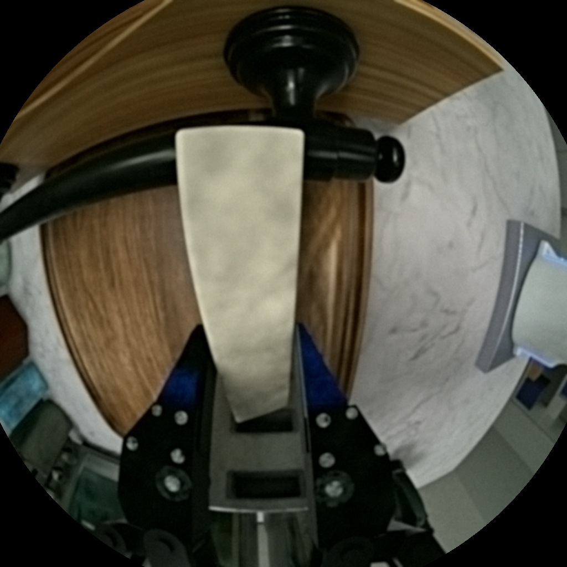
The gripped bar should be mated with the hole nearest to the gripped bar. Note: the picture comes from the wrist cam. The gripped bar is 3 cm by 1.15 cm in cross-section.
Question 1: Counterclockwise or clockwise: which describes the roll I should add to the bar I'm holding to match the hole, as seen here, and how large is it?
Clockwise, 21°.
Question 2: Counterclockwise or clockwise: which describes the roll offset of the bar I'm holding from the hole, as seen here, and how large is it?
Counterclockwise, 21°.
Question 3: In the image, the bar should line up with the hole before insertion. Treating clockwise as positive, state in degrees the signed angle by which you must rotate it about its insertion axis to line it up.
+21°
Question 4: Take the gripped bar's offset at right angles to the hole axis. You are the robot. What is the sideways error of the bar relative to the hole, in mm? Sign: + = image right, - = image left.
-1.0 mm
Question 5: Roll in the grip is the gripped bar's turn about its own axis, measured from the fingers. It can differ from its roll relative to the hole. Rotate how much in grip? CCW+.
-22°
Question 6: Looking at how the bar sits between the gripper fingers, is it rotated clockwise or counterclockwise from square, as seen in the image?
Counterclockwise
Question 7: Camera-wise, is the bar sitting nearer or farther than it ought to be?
farther
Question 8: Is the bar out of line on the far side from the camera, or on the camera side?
On the far side from the camera, 6.4 mm.
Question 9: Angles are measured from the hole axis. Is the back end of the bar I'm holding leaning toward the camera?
Yes.
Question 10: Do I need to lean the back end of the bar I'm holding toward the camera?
No.
